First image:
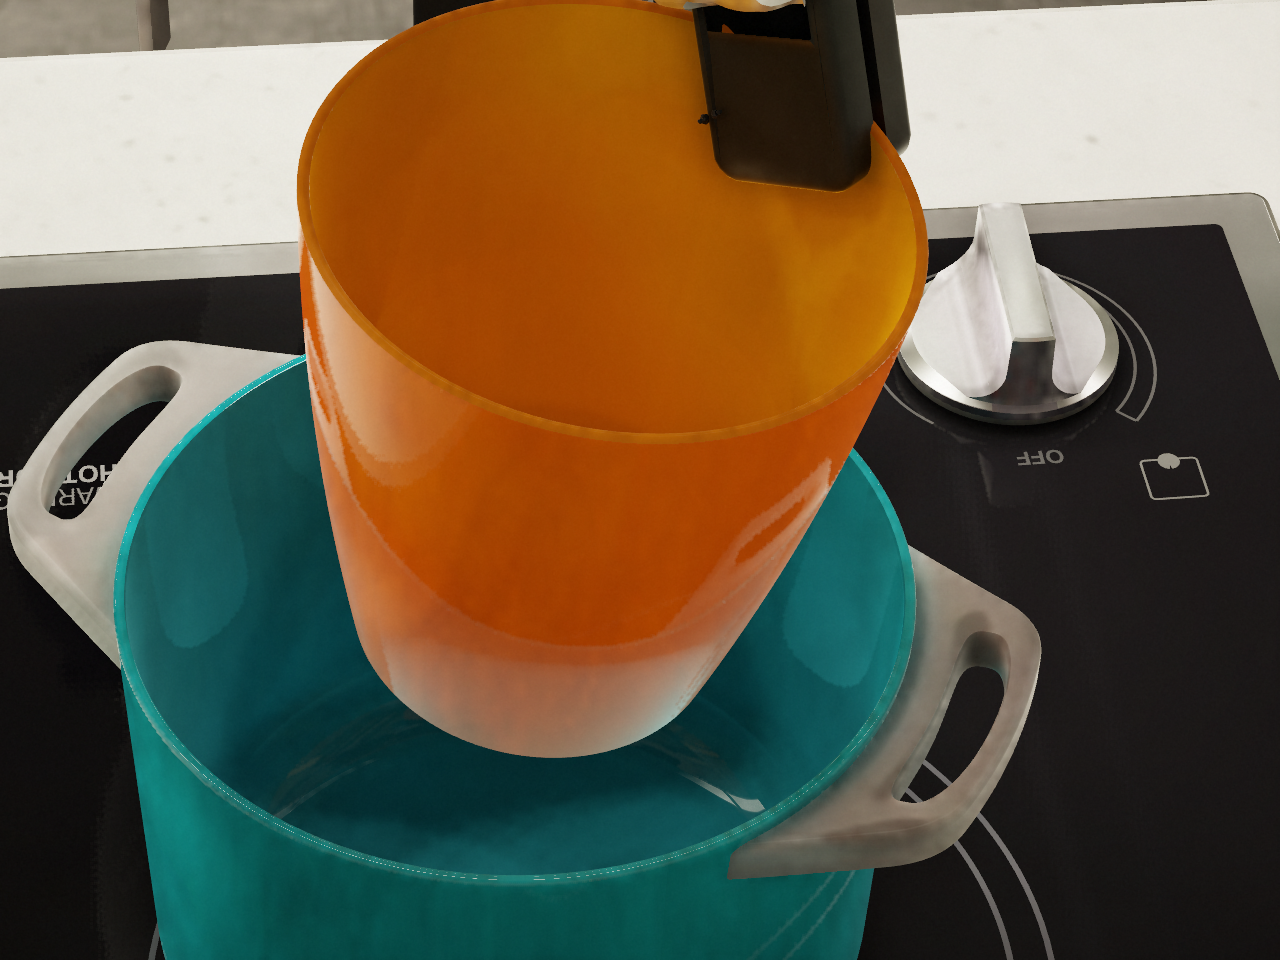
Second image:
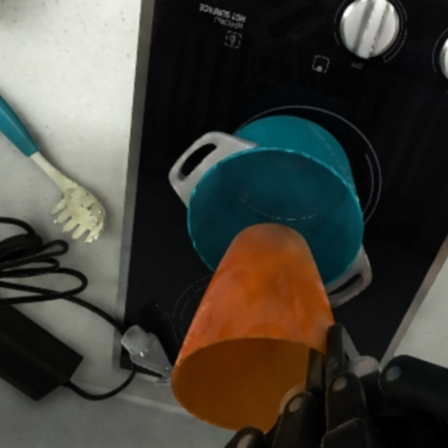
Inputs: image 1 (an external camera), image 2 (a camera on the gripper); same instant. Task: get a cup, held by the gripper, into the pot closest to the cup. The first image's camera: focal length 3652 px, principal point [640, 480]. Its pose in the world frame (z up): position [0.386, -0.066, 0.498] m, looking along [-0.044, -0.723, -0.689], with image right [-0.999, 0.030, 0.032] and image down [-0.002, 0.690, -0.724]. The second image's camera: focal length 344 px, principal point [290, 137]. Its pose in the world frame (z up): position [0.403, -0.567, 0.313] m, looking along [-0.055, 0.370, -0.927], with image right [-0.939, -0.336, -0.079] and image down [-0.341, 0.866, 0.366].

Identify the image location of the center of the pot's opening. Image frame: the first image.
[515, 575]
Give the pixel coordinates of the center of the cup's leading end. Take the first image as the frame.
[535, 615]
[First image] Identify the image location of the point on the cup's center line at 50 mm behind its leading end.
[583, 368]
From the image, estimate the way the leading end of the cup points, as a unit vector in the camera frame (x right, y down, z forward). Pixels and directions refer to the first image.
[-0.14, 0.66, 0.74]
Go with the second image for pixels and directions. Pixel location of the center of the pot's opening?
[273, 229]
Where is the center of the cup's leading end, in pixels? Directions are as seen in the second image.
[269, 252]
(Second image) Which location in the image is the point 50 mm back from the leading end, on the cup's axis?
[264, 327]
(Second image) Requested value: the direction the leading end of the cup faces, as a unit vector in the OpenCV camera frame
[0.00, -0.47, 0.88]
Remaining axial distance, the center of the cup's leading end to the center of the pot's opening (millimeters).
5.7 mm
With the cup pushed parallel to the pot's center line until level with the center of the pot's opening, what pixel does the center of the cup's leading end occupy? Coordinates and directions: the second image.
[271, 246]
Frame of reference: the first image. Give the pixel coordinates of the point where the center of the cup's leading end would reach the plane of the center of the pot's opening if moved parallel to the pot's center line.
[534, 644]
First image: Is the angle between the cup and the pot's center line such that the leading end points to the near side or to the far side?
Far side
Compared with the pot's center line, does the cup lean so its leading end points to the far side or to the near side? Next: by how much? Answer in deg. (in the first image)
Far side, 5°
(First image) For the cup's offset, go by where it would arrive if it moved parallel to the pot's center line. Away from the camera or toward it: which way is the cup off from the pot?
toward
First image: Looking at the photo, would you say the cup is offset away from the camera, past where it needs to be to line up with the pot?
No
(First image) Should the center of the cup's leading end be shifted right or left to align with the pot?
Left
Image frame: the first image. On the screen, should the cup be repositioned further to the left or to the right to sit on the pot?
It should be repositioned further to the left.
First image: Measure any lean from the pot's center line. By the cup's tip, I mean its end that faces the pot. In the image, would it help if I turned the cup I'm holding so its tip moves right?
Yes
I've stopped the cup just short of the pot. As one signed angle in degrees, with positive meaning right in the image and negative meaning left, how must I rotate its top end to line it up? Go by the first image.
-6°
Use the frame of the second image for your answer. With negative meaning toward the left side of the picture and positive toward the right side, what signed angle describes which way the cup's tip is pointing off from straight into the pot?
-5°
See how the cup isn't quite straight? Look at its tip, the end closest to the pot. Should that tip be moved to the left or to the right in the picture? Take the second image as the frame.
Right
